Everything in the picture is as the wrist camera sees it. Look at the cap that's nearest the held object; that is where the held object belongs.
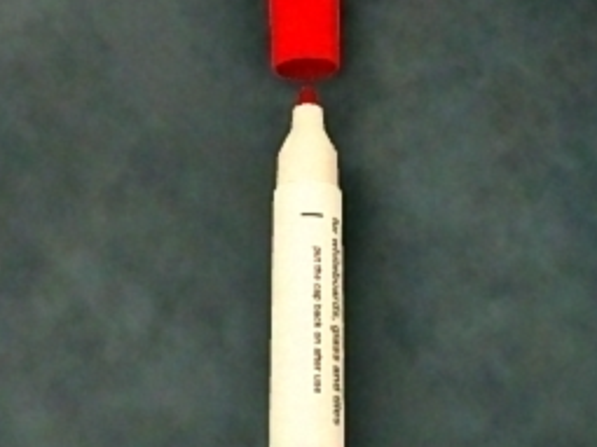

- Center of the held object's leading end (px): x=307, y=87
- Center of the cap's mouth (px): x=306, y=68
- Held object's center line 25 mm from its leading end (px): x=307, y=189
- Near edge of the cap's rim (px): x=306, y=58
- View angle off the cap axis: 69°
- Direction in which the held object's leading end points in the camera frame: [0.00, -0.93, 0.38]
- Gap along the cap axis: 6.5 mm
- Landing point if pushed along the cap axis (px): x=307, y=60
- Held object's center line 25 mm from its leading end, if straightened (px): x=311, y=196
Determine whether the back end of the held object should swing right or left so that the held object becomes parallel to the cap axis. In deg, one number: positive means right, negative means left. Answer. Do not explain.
2
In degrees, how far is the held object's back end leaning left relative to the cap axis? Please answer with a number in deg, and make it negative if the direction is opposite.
2
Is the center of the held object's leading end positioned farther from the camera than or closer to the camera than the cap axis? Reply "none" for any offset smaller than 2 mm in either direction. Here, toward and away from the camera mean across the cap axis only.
Closer
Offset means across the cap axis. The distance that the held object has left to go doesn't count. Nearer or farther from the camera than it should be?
nearer
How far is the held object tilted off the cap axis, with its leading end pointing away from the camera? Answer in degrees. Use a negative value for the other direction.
11
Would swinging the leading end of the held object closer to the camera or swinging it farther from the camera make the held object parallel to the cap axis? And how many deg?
11° closer
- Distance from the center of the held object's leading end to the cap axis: 5.4 mm
